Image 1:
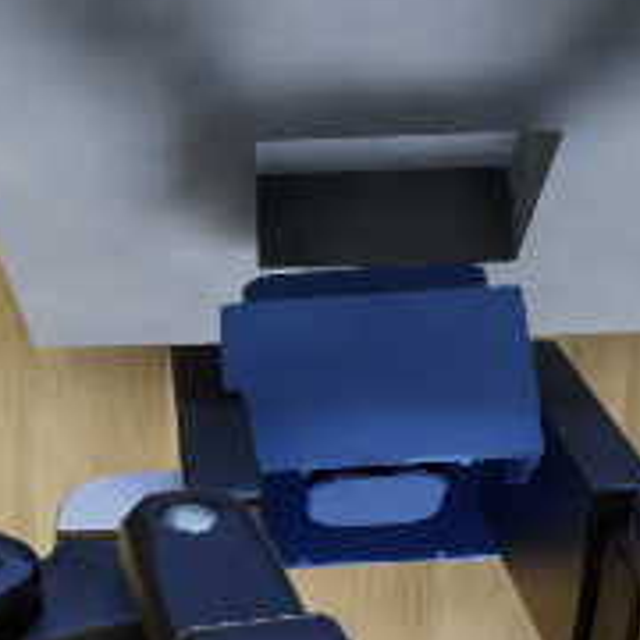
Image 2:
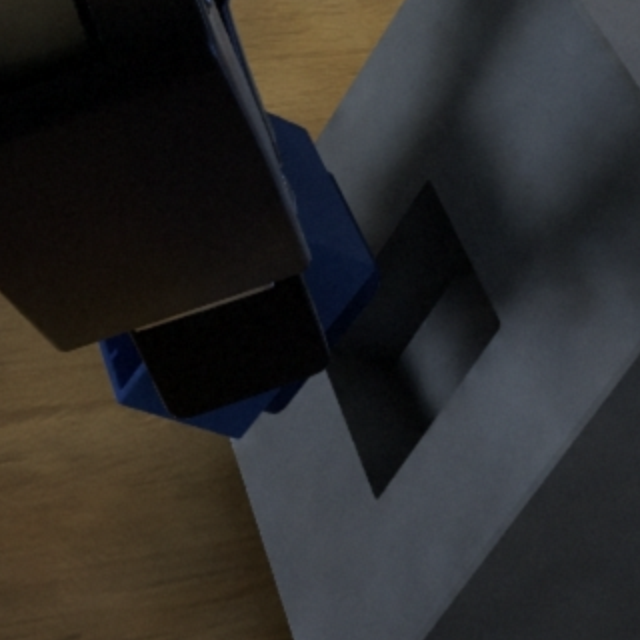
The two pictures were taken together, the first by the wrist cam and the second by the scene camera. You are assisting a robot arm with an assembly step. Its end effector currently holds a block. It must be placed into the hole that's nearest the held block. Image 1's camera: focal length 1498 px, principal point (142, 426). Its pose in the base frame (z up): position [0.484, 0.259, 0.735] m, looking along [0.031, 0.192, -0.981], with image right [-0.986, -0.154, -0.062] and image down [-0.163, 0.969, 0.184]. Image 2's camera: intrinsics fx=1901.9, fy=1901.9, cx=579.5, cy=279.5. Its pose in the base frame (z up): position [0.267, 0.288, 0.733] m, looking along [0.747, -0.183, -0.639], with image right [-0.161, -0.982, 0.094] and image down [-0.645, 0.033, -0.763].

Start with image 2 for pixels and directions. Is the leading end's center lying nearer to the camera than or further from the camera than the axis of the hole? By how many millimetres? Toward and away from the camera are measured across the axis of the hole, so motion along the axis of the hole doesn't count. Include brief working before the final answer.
Image 2: leading end at (302, 291), hole at (403, 336)
Image 1: leading end at (359, 324), hole at (396, 206)
Let g be the gap along the axis, d the offset away from image 2's camera, and s the offset downward in image 2
s ≈ -2.3 mm
In image 2 it looks 14.9 mm out along the axis: 0.85 g + 0.53 d = 14.9
In image 1 it looks -5.0 mm across the axis (right is positive): -0.89 d + 0.45 s = -5.0
Solving: g = 14.8 mm, d = 4.5 mm
Answer: further, 4.5 mm
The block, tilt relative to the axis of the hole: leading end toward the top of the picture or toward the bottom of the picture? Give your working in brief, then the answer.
Leading end at (302, 291)
10 mm back along its center line: (242, 269)
If it were straight, that would be at (238, 273)
The difference has a component of 4.9 px toward the top of the picture
At about 7.51 px/mm, that's 4.9 / 7.51 = 0.7 mm
Its tail end leans asin(0.7 / 10) = 4° that way, so its leading end points toward the bottom of the picture
Answer: down
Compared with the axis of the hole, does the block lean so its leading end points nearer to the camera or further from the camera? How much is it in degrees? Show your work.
If it were straight, the block would be seen about 62° from end-on
It's seen about 57° from end-on
Its tail end leans 62 - 57 = 5° nearer to the camera, so its leading end points further from the camera
Answer: further, 5°
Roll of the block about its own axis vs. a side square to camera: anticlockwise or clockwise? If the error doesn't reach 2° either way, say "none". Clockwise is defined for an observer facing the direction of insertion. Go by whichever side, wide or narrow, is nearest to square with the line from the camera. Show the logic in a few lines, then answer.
Across its leading end, its midline runs from (248, 360) to (357, 220)
Square to the camera, that would run from (268, 382) to (336, 201)
So it's rolled about 29° clockwise
Answer: clockwise
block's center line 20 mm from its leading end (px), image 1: (375, 485)
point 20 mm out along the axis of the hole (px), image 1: (405, 364)
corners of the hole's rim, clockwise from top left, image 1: (256, 141), (564, 130), (515, 261), (257, 269)
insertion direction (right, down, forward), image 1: [0.00, -0.95, 0.32]
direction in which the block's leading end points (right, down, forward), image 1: [-0.02, -0.91, 0.42]
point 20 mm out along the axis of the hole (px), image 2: (279, 302)
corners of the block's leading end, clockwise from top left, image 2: (329, 163), (388, 281), (274, 424), (224, 300)
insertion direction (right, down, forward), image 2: [0.77, 0.24, 0.59]
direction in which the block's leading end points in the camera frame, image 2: [0.70, 0.29, 0.65]
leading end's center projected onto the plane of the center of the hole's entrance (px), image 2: (391, 316)
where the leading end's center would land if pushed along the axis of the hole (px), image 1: (354, 209)
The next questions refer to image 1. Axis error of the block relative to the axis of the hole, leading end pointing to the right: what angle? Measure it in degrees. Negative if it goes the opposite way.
-3
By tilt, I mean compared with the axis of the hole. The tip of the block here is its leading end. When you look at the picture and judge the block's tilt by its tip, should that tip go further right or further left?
The tip should go further right.
